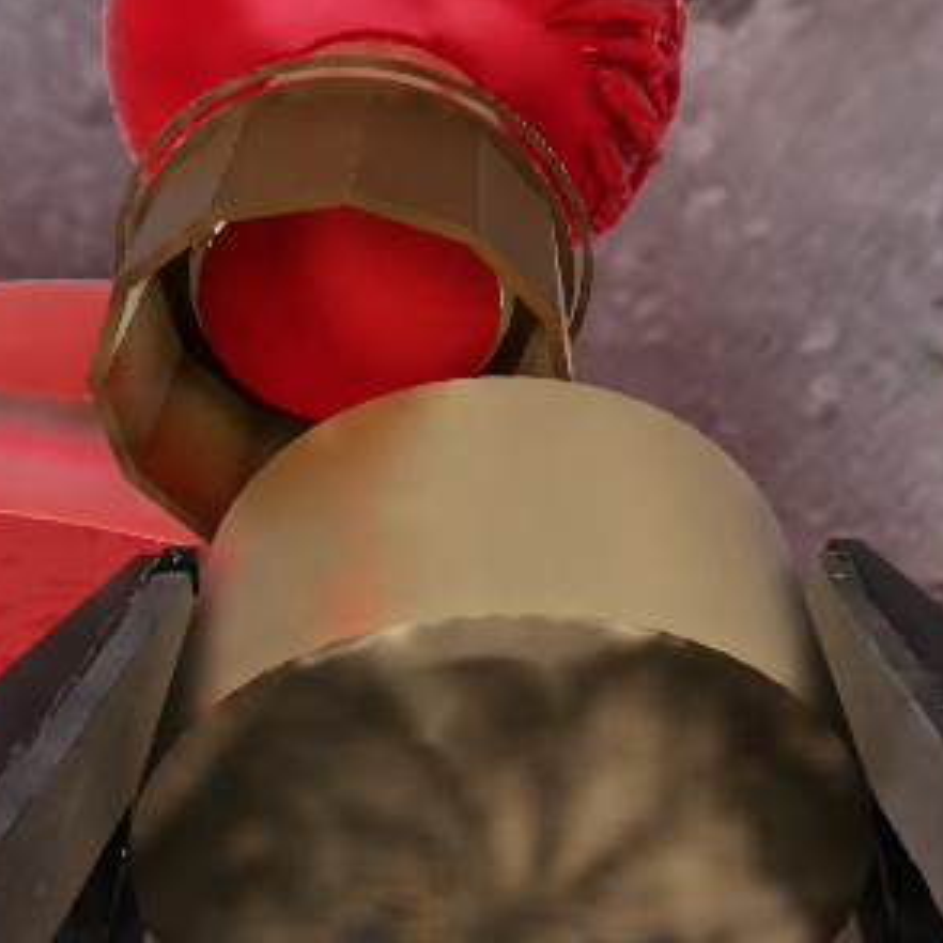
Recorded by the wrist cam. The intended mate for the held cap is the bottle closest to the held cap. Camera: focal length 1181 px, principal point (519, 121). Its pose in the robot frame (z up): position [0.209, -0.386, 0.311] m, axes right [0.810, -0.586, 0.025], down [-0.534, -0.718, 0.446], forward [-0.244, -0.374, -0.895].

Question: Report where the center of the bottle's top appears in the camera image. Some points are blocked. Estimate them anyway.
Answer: (335, 401)
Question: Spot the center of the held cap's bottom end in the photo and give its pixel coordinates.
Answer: (499, 606)
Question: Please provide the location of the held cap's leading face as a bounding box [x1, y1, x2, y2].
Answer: [205, 371, 788, 796]
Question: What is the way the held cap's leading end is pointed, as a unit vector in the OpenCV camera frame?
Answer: [-0.03, -0.44, 0.90]
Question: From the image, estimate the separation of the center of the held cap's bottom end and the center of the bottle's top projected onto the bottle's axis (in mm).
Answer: 12.2
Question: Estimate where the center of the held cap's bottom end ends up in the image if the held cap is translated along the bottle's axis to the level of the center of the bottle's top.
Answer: (498, 497)
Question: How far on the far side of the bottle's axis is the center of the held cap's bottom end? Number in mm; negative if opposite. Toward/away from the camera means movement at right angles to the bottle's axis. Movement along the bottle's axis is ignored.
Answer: +10.0
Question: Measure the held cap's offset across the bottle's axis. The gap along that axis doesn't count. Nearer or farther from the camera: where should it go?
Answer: nearer
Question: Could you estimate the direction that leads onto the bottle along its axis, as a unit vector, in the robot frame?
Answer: [0.00, 0.00, -1.00]
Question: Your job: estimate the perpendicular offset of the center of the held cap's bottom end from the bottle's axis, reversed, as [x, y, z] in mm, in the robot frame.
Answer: [-4.6, 17.4, 0.0]
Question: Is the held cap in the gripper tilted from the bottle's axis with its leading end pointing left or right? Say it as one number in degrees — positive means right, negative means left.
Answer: 0
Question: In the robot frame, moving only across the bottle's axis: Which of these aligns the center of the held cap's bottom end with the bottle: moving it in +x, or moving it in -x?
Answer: -x
